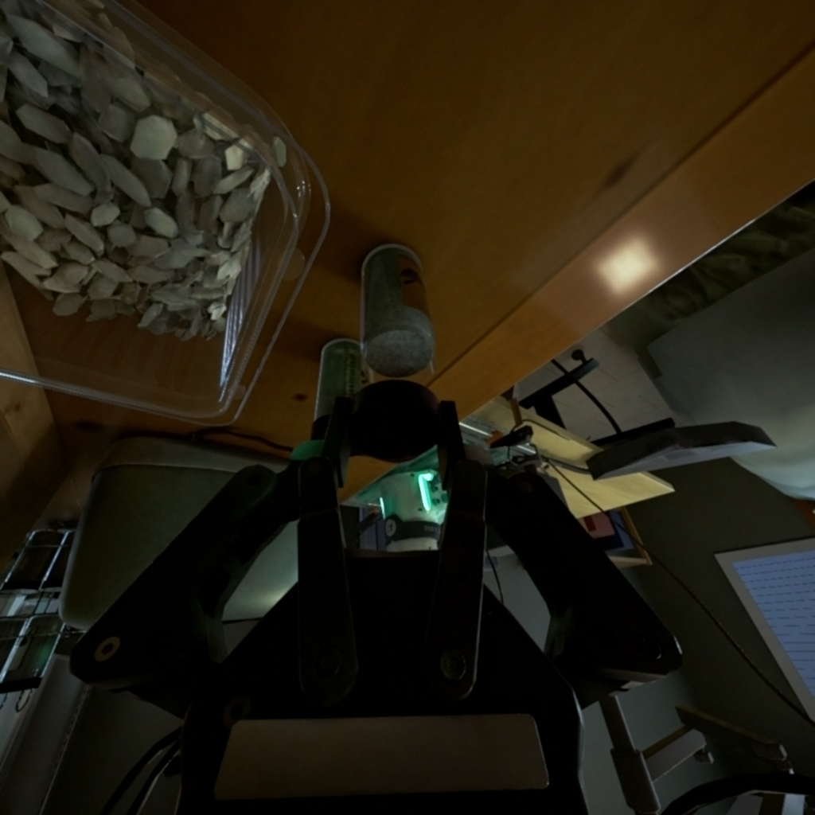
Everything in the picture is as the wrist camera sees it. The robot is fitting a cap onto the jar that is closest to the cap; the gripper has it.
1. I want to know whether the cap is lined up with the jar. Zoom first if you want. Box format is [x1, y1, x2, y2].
[320, 270, 490, 440]
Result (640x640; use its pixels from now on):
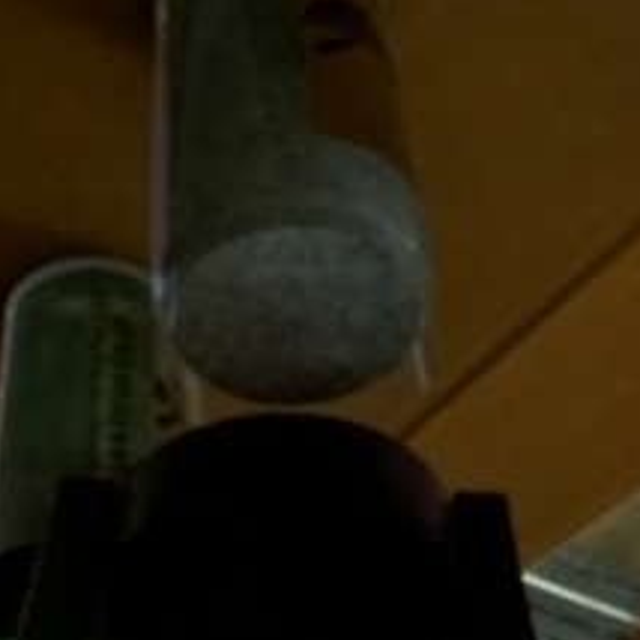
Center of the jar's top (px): (296, 324)
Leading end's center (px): (278, 536)
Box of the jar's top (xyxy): [171, 228, 419, 405]
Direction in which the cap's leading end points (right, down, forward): [-0.06, -0.76, 0.65]
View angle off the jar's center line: 45.6 deg
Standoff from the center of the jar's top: 37.1 mm
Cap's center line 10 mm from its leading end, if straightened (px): (282, 603)
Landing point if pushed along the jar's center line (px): (266, 326)
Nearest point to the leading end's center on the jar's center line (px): (312, 534)
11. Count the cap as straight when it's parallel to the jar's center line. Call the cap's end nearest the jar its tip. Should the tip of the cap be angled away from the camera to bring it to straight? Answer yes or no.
no
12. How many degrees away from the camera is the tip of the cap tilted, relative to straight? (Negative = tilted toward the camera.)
5.7°
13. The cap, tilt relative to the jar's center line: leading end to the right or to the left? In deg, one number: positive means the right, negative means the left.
0.6
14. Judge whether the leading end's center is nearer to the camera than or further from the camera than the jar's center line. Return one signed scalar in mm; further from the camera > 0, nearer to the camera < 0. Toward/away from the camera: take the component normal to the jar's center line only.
-0.1
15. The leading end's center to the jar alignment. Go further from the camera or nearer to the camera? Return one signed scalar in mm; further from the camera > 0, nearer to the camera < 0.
0.1
